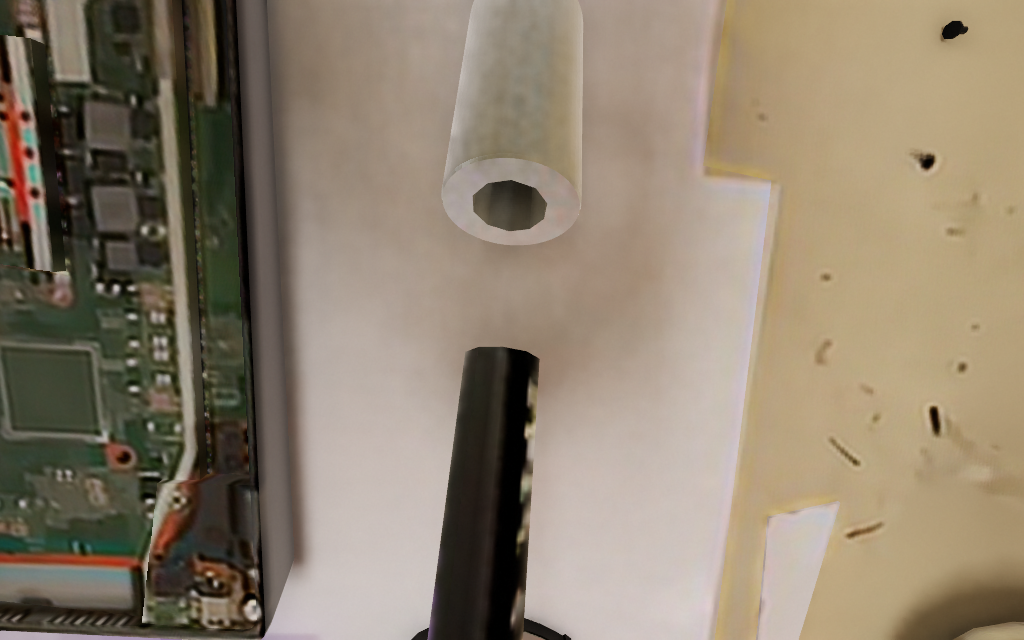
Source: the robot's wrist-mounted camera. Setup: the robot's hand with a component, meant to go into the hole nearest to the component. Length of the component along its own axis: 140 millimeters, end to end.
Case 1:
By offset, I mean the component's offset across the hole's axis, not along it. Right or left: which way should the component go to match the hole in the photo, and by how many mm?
Left, 0.7 mm
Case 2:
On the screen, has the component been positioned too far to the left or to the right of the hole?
It has been positioned too far to the right.
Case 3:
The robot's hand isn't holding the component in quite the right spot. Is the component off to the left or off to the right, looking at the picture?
It's off to the right.
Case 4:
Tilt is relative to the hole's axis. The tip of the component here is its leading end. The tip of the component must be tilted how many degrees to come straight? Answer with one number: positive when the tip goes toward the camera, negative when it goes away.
-7°
